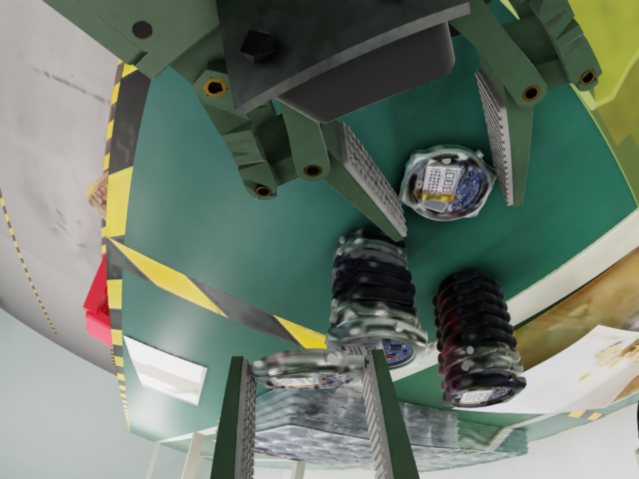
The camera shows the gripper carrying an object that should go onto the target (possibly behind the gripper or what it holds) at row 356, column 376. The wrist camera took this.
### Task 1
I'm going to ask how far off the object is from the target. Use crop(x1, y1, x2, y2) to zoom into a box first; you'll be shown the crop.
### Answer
crop(140, 109, 510, 479)
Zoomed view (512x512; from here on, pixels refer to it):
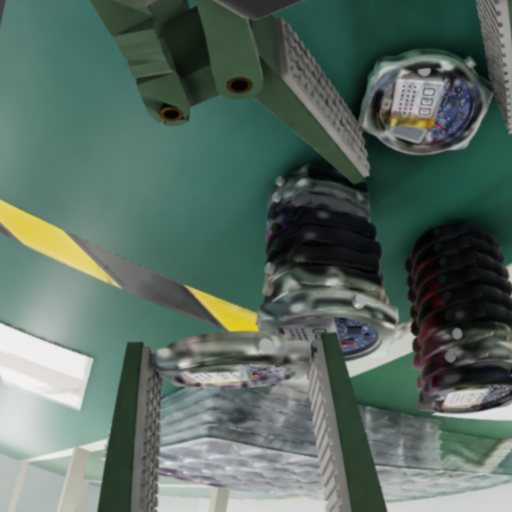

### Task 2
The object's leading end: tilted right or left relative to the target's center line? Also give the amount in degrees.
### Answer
11 degrees left

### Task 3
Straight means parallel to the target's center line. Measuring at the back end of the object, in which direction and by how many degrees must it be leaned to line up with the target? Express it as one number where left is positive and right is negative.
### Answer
+11°

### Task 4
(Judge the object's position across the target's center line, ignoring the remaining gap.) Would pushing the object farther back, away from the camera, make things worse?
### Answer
No

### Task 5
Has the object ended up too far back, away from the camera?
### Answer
No

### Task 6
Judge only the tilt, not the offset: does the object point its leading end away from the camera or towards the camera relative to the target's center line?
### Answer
Towards

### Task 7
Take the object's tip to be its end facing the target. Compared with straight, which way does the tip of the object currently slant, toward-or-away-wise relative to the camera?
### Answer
Toward the camera
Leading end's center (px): [233, 348]
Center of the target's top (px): [326, 341]
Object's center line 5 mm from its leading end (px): [234, 363]
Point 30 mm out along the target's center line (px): [321, 426]
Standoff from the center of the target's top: 0.94 cm
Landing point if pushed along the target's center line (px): [238, 322]
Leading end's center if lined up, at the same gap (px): [325, 367]
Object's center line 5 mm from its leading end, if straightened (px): [231, 363]
